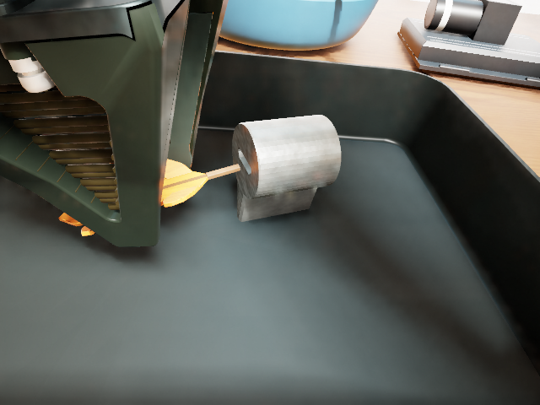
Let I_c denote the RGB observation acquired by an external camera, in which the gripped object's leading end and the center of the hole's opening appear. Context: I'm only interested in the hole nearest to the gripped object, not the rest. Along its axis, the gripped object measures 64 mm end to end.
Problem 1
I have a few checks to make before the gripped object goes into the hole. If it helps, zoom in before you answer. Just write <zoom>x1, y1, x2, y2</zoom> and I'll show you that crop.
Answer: <zoom>140, 120, 260, 240</zoom>
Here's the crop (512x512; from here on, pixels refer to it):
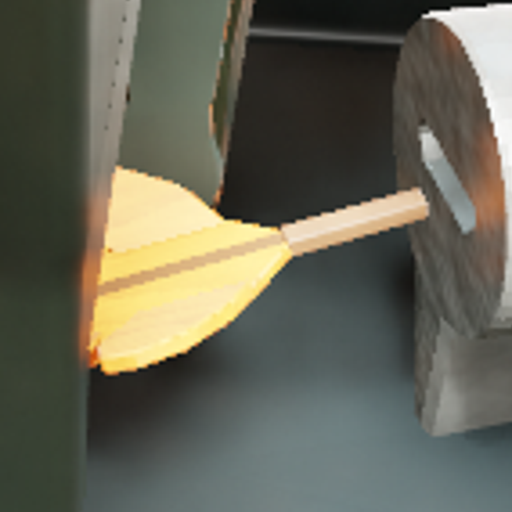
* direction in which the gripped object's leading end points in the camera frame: [0.91, -0.29, 0.28]
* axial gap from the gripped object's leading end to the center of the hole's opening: 2.9 mm
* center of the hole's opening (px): (446, 179)
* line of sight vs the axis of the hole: 71 degrees
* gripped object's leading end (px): (424, 202)
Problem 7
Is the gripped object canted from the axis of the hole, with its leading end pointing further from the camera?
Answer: no
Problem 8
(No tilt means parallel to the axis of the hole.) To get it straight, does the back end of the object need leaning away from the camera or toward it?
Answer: Toward the camera
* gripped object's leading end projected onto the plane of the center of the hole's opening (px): (455, 197)
